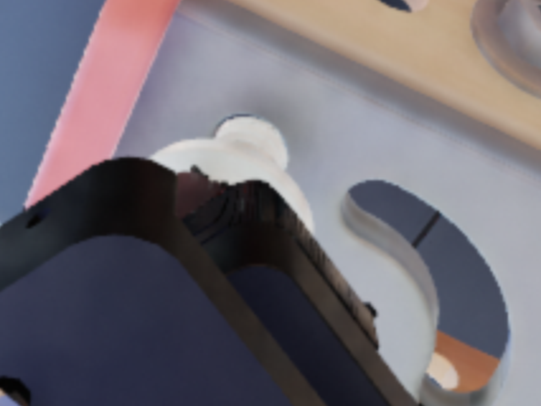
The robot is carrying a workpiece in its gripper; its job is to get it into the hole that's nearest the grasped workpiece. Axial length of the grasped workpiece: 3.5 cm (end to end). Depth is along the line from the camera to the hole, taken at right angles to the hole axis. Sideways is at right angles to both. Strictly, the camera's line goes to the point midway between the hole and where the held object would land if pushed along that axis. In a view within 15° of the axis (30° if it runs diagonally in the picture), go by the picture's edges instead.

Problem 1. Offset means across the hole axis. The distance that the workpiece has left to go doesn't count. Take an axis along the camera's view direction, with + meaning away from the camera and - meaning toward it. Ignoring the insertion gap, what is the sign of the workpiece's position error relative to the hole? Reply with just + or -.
-
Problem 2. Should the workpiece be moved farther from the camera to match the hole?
Yes
